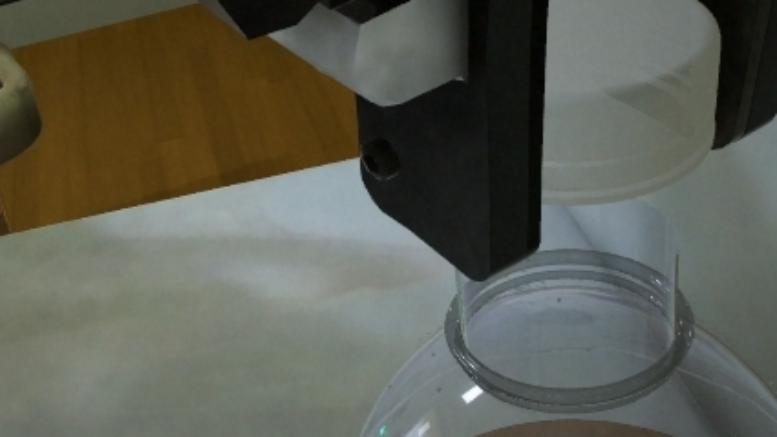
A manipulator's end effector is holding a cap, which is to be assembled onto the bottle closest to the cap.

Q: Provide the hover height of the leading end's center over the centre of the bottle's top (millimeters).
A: 25 mm

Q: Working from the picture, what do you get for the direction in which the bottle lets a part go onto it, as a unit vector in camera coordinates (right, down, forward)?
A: [0.23, 0.80, 0.55]

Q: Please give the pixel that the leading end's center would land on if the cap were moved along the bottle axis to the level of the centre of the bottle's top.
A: x=575, y=309

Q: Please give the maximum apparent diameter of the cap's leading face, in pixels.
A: 278 px

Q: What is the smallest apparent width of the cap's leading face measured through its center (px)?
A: 143 px

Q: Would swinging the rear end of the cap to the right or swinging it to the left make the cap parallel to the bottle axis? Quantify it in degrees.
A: left, 3 degrees

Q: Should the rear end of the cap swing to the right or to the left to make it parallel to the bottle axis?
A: left

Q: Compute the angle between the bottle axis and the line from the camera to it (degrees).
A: 51 degrees

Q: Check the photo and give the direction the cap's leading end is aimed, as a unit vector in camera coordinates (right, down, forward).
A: [0.19, 0.78, 0.60]

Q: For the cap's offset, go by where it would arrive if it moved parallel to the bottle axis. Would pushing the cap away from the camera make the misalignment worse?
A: Yes

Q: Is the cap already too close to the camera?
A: No

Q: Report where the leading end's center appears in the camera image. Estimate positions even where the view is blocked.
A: x=570, y=129

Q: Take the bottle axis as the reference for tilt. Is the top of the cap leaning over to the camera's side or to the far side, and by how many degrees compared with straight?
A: To the camera's side, 2 degrees.

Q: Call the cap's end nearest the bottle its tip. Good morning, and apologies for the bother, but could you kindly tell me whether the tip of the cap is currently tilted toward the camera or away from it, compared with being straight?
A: Away

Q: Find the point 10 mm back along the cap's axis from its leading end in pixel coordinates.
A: x=572, y=48

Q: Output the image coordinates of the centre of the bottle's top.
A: x=564, y=314

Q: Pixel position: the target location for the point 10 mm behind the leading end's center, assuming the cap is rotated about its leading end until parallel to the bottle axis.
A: x=567, y=47
